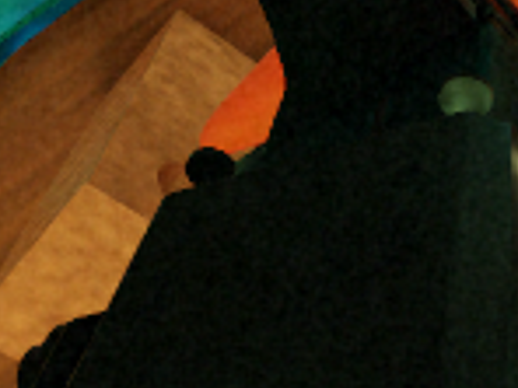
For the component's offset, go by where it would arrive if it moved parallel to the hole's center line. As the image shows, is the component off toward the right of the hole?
No

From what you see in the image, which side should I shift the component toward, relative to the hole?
The right

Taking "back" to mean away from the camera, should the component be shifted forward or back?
forward

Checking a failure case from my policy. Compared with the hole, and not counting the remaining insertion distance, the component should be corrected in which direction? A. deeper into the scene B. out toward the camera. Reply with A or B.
B

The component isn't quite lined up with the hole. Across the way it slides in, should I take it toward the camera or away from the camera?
toward

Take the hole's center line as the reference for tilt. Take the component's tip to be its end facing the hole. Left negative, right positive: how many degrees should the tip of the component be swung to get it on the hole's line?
13°

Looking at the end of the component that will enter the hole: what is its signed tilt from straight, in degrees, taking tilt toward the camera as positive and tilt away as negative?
-6°
